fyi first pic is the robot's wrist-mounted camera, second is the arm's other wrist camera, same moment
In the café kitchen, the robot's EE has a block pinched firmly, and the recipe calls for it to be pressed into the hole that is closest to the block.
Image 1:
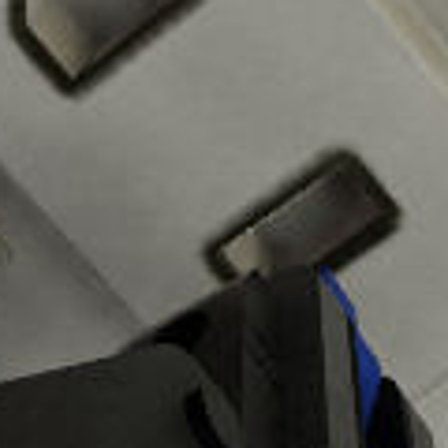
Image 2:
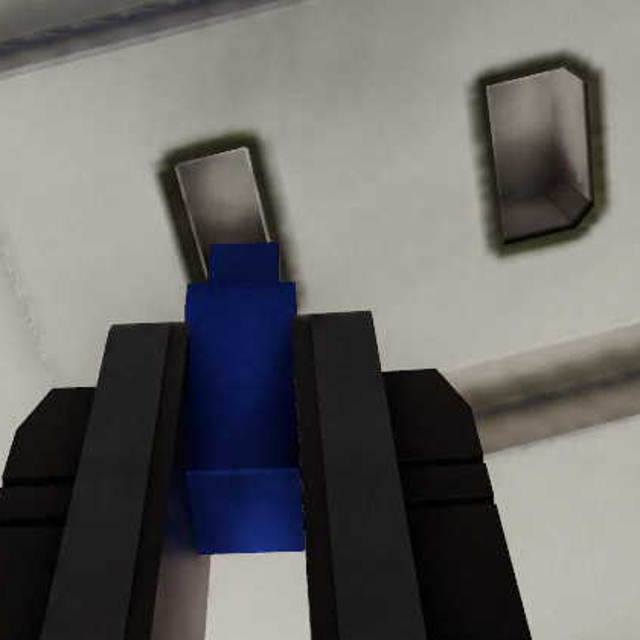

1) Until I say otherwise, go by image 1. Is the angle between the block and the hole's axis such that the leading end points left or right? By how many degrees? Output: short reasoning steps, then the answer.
Leading end at (271, 327)
10 mm back along its center line: (272, 384)
If it were straight, that would be at (255, 379)
The difference has a component of 18.3 px right
At about 9.88 px/mm, that's 18.3 / 9.88 = 1.9 mm
Its rear end leans asin(1.9 / 10) = 11° that way, so its leading end points left
Answer: left, 11°
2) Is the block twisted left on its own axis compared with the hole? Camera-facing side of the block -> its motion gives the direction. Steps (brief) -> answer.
Across its leading end, its midline runs from (202, 366) to (341, 287)
Matched to the hole, that would run from (208, 374) to (335, 279)
So it's rolled about 8° right
Answer: no
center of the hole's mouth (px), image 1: (299, 235)
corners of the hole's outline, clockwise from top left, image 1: (215, 251), (340, 163), (386, 218), (260, 304)
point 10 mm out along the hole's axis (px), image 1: (286, 277)
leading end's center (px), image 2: (251, 319)
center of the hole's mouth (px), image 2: (232, 236)
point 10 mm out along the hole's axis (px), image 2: (242, 274)
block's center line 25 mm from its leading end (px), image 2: (247, 503)
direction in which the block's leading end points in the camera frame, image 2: [-0.01, -0.62, 0.79]
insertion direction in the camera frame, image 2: [-0.14, -0.51, 0.85]
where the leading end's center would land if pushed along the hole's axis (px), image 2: (230, 236)
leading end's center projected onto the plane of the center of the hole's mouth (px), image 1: (299, 236)
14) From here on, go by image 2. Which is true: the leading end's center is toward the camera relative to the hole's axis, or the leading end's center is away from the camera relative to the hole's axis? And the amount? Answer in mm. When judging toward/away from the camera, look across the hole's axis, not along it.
toward, 0.1 mm
